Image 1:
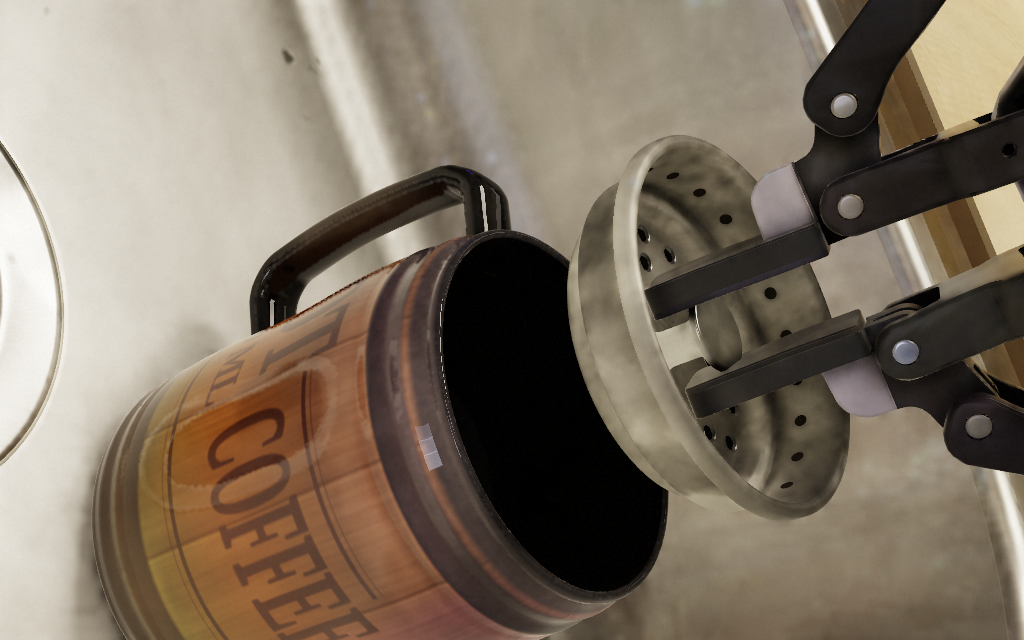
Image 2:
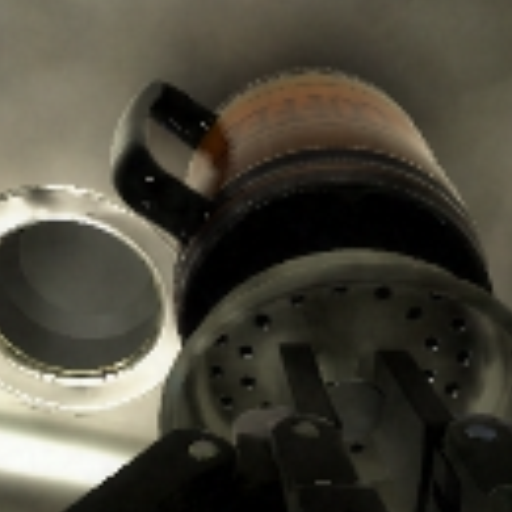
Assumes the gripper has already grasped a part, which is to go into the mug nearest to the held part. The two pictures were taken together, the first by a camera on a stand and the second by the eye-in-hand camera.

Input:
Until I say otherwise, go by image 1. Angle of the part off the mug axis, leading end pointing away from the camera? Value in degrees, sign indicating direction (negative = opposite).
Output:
4
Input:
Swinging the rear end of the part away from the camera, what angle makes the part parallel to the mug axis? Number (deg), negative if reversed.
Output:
4
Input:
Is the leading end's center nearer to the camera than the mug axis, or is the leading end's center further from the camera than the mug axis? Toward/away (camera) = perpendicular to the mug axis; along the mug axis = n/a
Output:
further
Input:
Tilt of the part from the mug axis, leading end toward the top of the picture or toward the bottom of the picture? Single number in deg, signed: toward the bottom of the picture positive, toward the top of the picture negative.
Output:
-1
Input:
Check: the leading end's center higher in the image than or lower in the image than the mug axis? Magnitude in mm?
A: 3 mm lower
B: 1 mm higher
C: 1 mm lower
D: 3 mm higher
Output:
D
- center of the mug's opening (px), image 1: (563, 408)
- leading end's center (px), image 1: (654, 355)
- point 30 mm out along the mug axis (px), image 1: (680, 361)
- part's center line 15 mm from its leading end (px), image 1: (713, 332)
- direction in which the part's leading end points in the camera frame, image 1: [-0.76, 0.32, 0.56]
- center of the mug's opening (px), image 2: (334, 329)
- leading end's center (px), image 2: (337, 362)
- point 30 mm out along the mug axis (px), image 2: (349, 402)
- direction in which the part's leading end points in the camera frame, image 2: [0.05, -0.52, 0.85]
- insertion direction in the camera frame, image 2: [0.07, -0.46, 0.89]
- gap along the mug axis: 23 mm
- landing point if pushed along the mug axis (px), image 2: (326, 311)
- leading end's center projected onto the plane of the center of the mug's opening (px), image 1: (569, 390)
